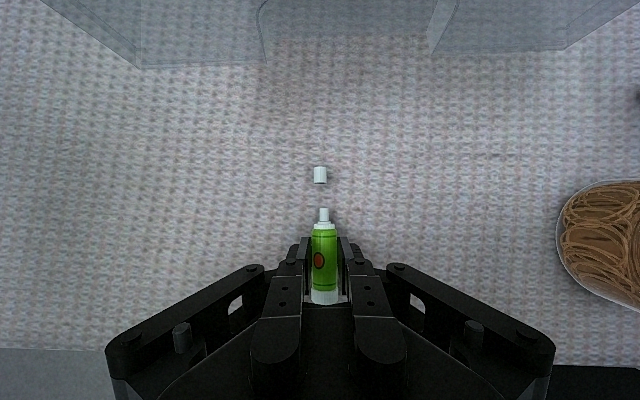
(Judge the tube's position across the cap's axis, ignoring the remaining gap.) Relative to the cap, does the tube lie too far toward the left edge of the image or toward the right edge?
It lies too far toward the right edge.
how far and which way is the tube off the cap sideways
2.6 mm right
